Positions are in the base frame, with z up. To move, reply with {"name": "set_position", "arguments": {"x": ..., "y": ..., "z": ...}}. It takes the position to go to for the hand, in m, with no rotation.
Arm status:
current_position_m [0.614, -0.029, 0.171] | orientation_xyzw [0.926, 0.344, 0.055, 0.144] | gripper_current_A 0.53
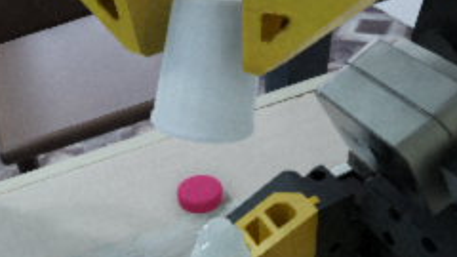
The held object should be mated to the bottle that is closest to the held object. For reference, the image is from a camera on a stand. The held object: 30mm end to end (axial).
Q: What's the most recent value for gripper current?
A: 0.53 A
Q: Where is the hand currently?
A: [0.614, -0.029, 0.171]
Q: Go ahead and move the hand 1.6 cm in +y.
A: {"name": "set_position", "arguments": {"x": 0.614, "y": -0.013, "z": 0.171}}
